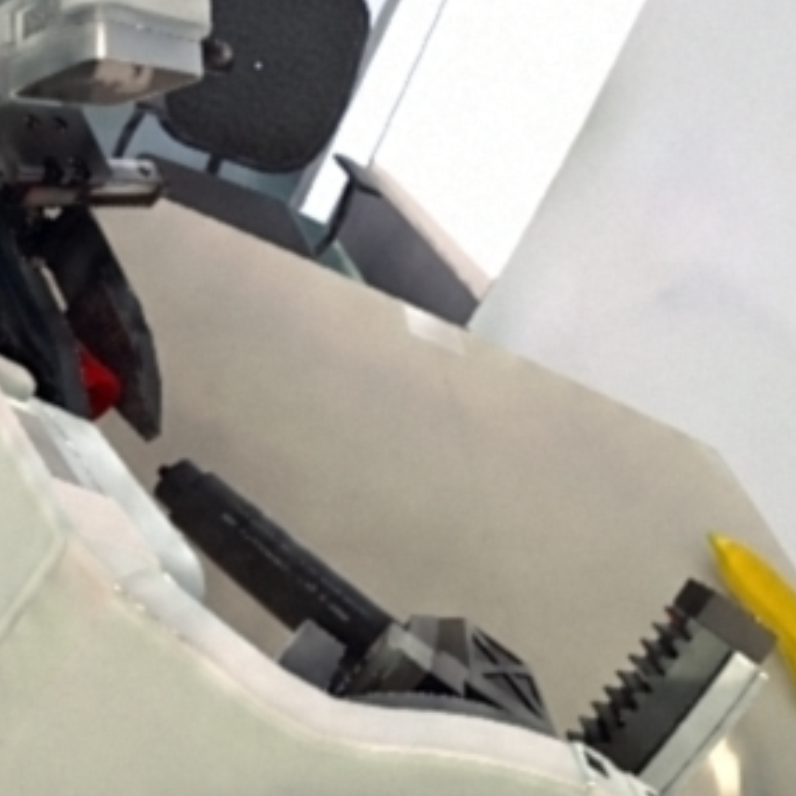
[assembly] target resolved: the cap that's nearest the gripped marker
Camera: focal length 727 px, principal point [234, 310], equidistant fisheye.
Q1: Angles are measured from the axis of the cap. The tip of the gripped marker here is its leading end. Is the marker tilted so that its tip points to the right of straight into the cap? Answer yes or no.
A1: no
